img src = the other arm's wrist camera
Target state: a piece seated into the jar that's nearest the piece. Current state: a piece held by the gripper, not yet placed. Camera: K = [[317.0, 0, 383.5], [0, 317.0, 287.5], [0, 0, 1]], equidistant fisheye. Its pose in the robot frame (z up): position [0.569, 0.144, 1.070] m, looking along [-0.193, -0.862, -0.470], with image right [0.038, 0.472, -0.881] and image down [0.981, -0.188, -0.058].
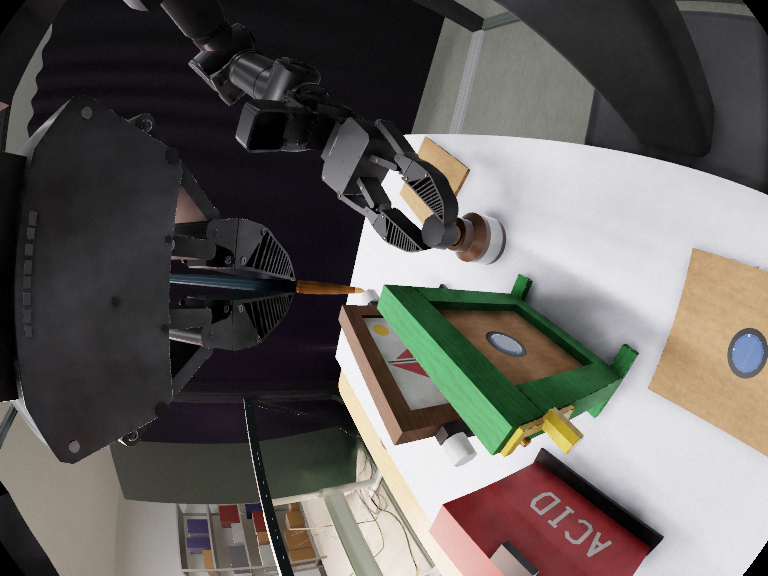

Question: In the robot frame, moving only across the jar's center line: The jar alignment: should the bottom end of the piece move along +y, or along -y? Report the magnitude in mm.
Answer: -y, 1.8 mm

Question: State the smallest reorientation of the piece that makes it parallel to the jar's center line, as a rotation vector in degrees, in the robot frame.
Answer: [7, -2, 0]

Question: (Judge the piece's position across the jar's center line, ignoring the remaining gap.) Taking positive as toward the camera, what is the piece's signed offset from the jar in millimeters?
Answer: +2.8 mm

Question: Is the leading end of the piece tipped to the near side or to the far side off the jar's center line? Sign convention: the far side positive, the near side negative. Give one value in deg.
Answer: +7

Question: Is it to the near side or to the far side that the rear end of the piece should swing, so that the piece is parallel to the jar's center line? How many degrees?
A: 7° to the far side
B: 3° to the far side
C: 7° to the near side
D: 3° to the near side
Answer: A

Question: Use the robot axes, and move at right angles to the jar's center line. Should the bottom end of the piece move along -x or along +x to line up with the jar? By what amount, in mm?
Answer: -x, 2.6 mm

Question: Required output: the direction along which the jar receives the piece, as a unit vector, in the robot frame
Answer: [0.00, 0.00, -1.00]
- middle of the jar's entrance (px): (454, 233)
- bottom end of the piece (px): (453, 235)
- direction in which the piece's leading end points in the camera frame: [0.81, 0.05, 0.58]
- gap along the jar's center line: 2.8 mm
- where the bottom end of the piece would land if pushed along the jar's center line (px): (455, 235)
